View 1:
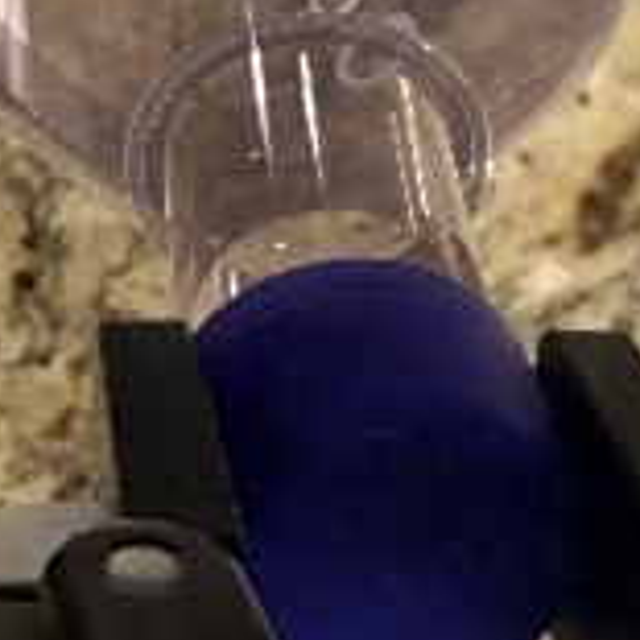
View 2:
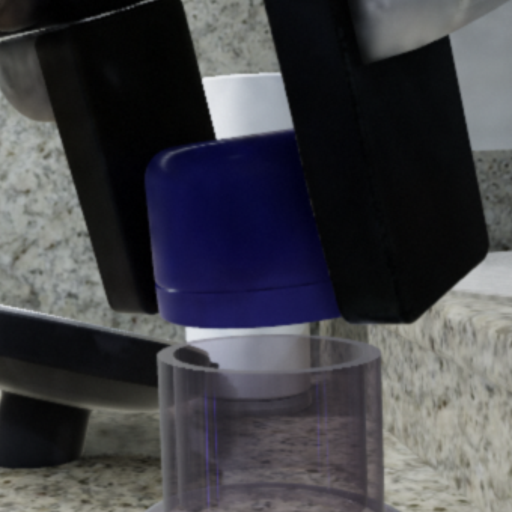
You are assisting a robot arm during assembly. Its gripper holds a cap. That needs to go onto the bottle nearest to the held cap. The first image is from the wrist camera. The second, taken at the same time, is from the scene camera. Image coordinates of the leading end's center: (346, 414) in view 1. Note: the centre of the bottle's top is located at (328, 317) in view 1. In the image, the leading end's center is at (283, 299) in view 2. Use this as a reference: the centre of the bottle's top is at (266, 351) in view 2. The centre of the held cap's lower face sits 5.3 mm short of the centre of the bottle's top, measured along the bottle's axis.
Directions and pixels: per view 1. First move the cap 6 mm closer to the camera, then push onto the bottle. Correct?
Not yet. Tilt the cap's back end 3° left and 5° farther from the camera, pivoting on its leading end. Then make that move, and slide it straight on.
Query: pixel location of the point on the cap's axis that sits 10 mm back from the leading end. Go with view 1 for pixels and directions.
(366, 493)
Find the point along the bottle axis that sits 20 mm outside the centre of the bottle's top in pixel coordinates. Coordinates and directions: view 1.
(355, 493)
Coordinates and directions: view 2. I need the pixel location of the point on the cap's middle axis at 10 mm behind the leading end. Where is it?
(273, 217)
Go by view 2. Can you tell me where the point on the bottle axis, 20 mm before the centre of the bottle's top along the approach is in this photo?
(261, 177)
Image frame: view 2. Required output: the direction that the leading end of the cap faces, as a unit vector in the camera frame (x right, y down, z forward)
[0.15, 0.98, 0.12]
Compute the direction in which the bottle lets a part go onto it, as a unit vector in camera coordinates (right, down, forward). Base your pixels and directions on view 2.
[0.05, 1.00, 0.08]
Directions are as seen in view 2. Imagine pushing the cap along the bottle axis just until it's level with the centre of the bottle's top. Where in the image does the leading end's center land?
(284, 343)
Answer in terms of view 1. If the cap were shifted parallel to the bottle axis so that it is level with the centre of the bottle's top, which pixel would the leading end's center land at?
(339, 370)
